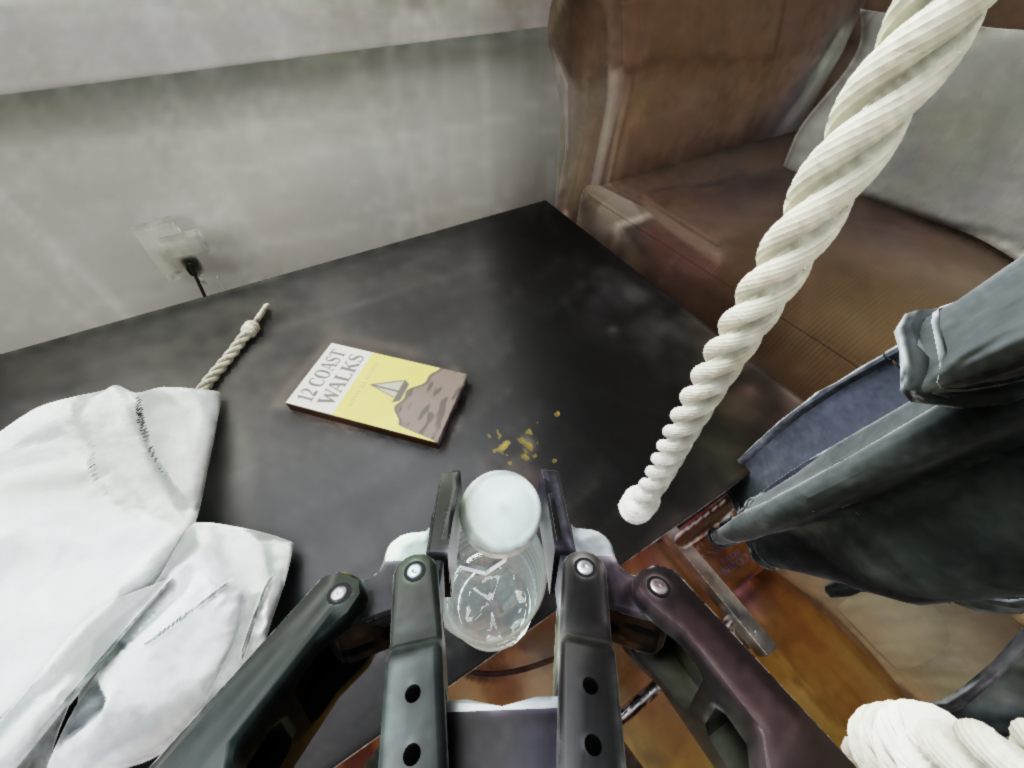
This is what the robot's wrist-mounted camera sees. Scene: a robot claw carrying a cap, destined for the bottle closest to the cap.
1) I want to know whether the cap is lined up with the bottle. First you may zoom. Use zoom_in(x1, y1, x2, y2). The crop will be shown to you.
zoom_in(430, 440, 590, 600)
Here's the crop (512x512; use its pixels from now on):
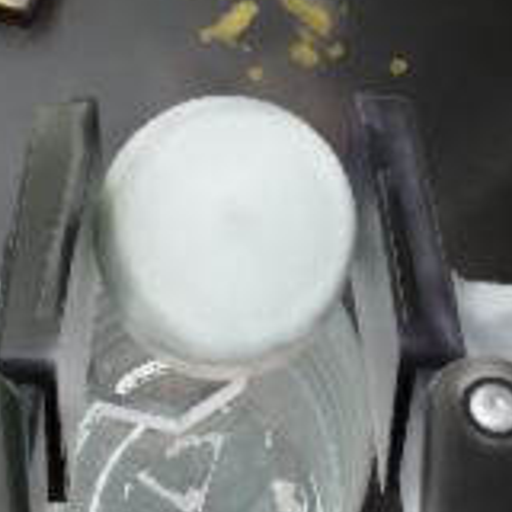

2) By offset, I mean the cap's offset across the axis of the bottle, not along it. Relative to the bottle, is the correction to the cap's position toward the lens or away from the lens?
Toward the lens

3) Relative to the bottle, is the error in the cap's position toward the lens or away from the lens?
Away from the lens

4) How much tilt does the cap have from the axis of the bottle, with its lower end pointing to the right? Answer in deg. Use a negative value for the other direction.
1

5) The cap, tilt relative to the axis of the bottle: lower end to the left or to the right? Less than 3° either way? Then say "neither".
neither

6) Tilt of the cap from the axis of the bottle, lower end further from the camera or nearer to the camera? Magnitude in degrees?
Further, 5°

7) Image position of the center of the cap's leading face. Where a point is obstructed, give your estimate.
(226, 245)

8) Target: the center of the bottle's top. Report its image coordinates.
(162, 310)

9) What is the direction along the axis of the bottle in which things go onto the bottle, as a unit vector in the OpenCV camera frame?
[-0.02, 0.60, 0.80]

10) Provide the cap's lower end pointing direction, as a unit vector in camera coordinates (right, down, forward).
[-0.01, 0.53, 0.85]

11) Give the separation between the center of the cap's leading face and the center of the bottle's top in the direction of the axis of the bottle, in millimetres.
7.1 mm

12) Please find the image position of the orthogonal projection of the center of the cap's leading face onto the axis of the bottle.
(159, 293)

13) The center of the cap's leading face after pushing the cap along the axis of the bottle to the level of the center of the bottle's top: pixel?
(226, 263)
